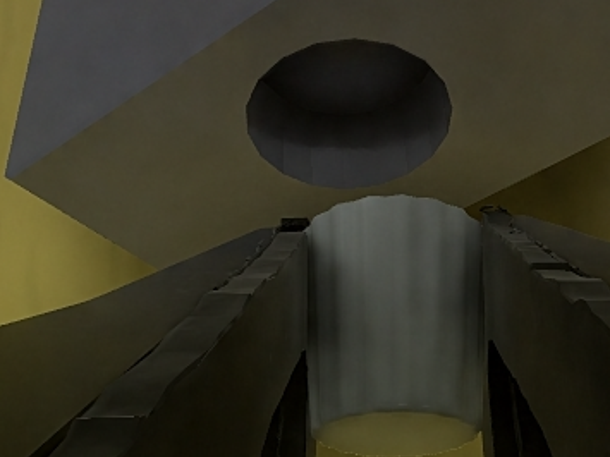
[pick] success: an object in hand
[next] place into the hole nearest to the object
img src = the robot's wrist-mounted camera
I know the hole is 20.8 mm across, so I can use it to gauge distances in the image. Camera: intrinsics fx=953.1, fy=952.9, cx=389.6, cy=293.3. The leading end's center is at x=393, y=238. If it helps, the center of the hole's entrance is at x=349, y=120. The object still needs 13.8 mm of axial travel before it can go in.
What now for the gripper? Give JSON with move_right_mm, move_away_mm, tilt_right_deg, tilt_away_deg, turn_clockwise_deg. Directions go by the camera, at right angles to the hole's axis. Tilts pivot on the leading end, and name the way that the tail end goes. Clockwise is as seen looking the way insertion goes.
{"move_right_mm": -3.3, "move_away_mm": -2.2, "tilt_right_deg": 4, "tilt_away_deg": -10, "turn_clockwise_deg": 0}
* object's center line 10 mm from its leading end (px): x=394, y=337
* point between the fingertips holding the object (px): x=395, y=277
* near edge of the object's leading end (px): x=389, y=190
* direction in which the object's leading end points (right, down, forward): [-0.01, -0.91, 0.42]
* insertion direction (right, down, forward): [-0.07, -0.82, 0.57]
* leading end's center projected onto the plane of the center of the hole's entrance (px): x=383, y=133
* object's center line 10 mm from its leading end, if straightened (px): x=401, y=327
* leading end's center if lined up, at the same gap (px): x=356, y=226
